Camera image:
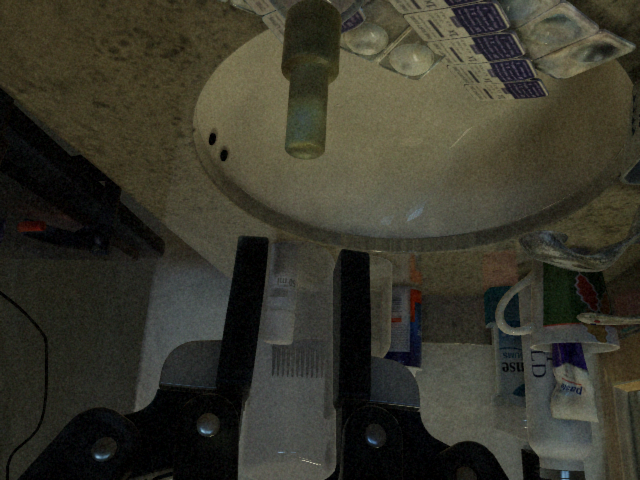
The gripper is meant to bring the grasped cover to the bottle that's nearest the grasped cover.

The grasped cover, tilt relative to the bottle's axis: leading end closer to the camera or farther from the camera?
farther
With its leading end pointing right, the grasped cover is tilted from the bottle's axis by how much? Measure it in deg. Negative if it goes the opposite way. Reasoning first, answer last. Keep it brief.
Leading end at (295, 264)
50 mm back along its center line: (288, 451)
If it were straight, that would be at (280, 462)
The difference has a component of 6.8 px right
At about 4.38 px/mm, that's 6.8 / 4.38 = 1.6 mm
Its tail end leans asin(1.6 / 50) = 2° that way, so its leading end points left
Answer: -2
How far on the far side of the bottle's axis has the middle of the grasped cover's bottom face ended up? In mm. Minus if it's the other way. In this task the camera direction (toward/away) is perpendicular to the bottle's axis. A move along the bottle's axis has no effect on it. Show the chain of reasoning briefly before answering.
Leading end at (295, 264), bottle at (304, 152)
Gap along the axis ≈ 35.7 mm
Pushed straight on, it lands at (304, 147)
Its miss has a component of 4.2 px closer to the camera
Scale that way ≈ 1.6 px/mm
Offset = 4.2 / 1.6 = 2.6 mm
Answer: -2.6
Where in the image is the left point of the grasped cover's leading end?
(256, 262)
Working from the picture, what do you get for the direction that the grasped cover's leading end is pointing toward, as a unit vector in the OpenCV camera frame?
[0.00, -0.77, 0.64]
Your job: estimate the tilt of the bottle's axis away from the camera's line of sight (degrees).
62°
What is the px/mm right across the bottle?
3.4
